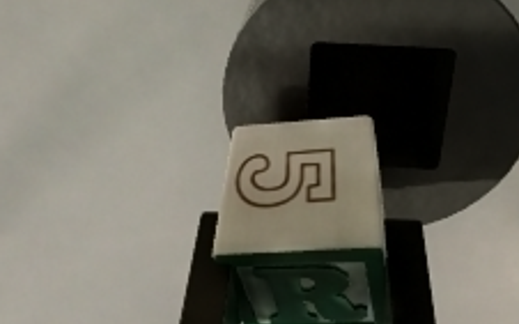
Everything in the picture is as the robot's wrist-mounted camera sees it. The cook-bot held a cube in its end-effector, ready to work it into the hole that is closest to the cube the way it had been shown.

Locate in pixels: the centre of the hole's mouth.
x=376, y=108
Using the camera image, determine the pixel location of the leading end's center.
x=311, y=165
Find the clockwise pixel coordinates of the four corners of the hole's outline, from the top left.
x=309, y=41, x=457, y=48, x=439, y=170, x=304, y=161
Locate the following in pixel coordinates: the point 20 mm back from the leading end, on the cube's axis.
x=308, y=245
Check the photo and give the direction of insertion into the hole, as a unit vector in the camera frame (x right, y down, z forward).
[0.08, -0.37, 0.93]
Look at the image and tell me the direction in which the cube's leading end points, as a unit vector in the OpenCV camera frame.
[0.07, -0.60, 0.80]
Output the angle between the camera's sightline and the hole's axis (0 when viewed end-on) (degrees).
30
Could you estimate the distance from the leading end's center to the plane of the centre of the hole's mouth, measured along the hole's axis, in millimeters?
6.9
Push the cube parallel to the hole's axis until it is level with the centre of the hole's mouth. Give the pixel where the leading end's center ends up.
x=311, y=147
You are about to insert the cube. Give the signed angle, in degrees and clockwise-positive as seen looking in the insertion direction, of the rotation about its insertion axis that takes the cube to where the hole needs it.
+11°
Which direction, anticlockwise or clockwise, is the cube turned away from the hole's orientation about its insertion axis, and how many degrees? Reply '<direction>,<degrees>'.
anticlockwise,11
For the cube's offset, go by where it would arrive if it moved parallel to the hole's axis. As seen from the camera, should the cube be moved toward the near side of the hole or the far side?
near
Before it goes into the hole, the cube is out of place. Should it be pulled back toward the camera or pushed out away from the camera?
Pulled back
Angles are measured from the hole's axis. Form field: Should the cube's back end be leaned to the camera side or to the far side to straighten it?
The back end should be leaned 15° to the camera side.
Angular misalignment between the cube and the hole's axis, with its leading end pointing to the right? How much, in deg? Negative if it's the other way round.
+1
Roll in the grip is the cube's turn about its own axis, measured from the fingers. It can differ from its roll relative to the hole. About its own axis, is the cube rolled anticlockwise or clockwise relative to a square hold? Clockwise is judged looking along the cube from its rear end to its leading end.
anticlockwise
